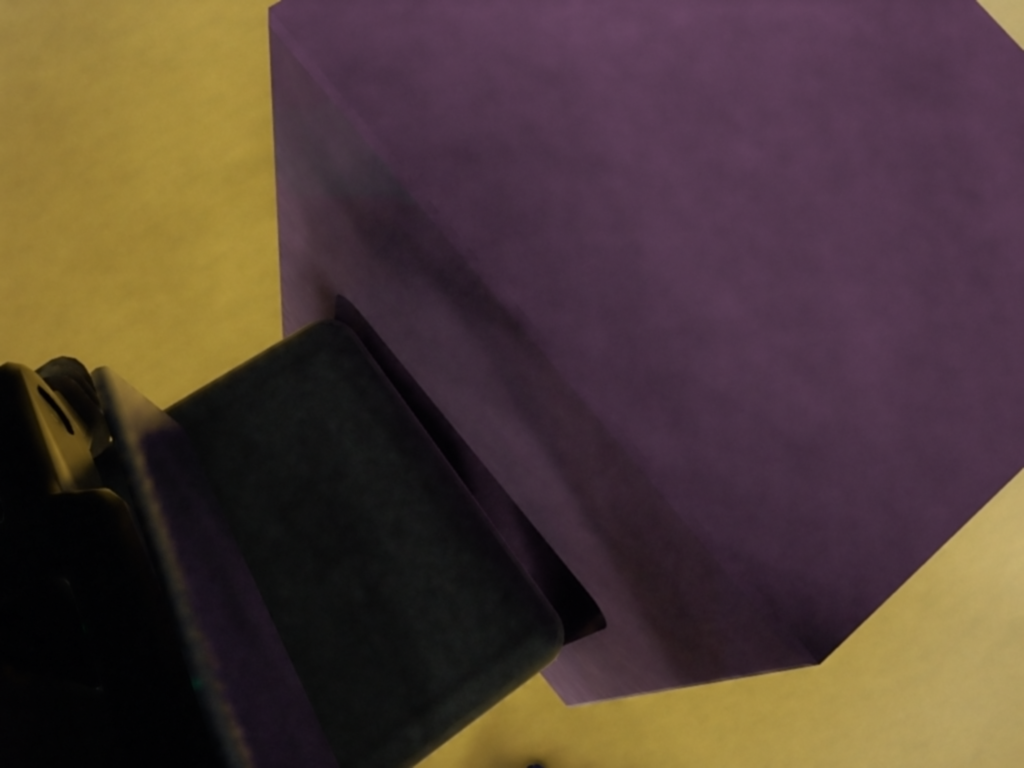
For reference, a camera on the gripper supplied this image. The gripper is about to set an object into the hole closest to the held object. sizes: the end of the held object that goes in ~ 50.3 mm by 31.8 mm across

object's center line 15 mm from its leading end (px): [349, 557]
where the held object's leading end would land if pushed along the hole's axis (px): [456, 484]
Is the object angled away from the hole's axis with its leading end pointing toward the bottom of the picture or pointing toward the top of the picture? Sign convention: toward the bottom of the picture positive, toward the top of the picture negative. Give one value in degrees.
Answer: +3.9
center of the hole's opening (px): [455, 481]
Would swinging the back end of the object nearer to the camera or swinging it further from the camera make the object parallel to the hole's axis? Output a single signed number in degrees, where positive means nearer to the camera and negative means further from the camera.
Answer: +1.4
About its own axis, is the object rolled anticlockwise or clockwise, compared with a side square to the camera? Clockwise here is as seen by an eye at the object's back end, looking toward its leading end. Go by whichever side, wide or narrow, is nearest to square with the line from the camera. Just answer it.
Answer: anticlockwise
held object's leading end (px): [446, 491]
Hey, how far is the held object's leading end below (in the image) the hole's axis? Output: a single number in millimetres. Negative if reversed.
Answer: +0.4
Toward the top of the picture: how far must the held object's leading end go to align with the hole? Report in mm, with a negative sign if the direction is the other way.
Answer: +0.4
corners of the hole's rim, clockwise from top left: [336, 283], [614, 624], [555, 649], [330, 369]
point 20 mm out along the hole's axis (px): [331, 577]
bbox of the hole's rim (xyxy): [330, 283, 614, 649]
